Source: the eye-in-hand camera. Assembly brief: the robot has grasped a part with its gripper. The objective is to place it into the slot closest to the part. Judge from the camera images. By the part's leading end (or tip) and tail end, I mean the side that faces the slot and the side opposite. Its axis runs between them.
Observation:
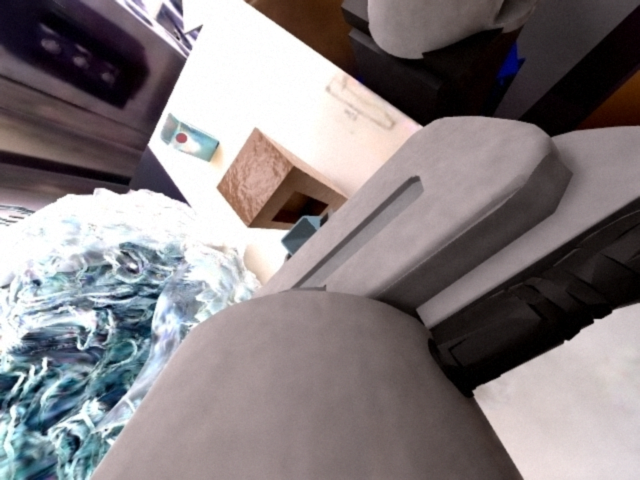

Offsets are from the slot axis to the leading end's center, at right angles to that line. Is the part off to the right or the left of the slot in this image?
The left
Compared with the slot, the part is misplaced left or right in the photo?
Left
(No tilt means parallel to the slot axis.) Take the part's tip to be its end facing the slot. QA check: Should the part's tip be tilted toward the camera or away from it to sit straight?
The tip should be tilted 6° away from the camera.
